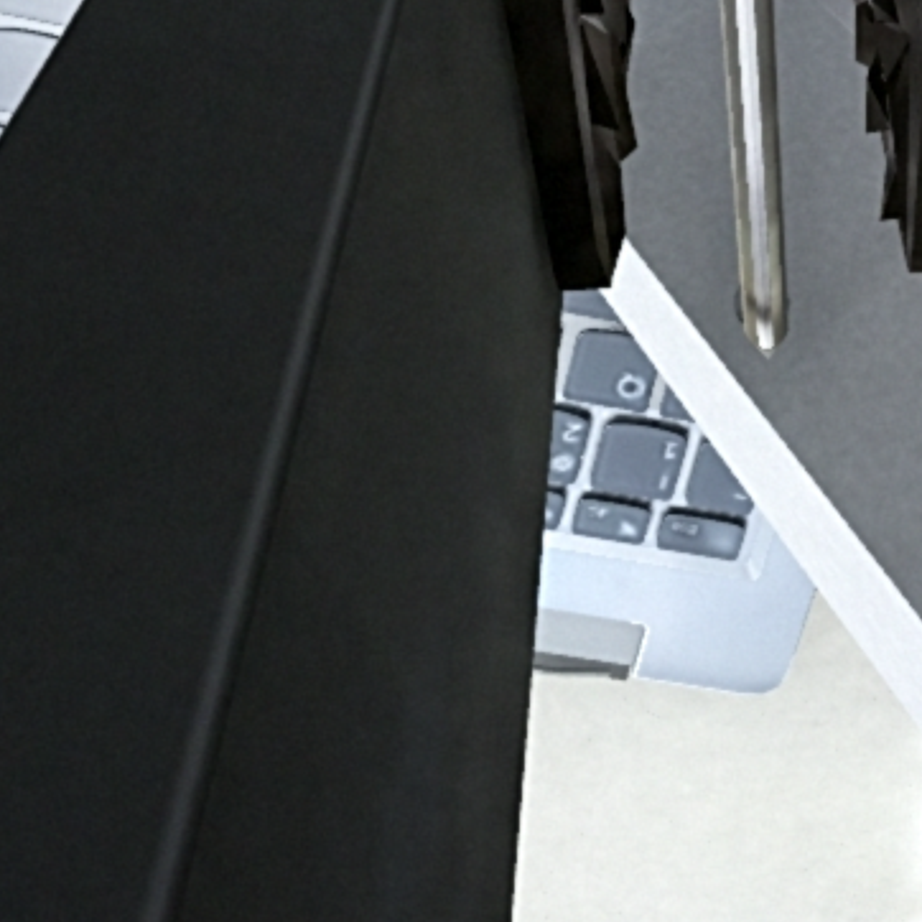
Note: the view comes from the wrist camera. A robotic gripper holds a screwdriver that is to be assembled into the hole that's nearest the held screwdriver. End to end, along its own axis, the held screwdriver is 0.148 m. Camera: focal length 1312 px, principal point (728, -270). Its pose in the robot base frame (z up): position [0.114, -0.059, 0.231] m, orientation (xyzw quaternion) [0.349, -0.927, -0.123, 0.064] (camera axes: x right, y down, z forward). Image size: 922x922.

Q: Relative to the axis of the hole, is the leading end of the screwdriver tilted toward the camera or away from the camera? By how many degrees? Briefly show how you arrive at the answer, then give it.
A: If it were straight, the screwdriver would be seen about 29° from end-on
It's seen about 34° from end-on
Its back end leans 34 - 29 = 5° away from the camera, so its leading end points toward the camera
Answer: toward, 5 deg

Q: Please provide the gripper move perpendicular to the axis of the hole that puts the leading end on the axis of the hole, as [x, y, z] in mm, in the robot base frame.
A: [1.8, -2.0, -7.4]

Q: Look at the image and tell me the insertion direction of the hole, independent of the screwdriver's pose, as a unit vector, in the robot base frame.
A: [-0.61, 0.72, -0.34]

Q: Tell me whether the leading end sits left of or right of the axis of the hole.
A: right

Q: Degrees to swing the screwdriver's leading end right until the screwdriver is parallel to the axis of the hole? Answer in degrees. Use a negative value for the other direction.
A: -5

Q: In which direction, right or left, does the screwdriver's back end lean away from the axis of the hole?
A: left

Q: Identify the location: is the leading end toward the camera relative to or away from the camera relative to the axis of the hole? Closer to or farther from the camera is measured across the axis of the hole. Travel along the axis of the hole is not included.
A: toward

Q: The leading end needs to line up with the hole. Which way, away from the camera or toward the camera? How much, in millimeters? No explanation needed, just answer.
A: away, 7.8 mm
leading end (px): (768, 359)
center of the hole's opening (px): (762, 306)
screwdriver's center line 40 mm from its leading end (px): (749, 46)
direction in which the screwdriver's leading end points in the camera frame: [0.05, 0.86, 0.50]
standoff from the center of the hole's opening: 4.1 mm
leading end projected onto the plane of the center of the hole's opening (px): (766, 382)
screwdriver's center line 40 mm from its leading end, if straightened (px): (791, 81)
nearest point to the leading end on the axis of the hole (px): (763, 282)
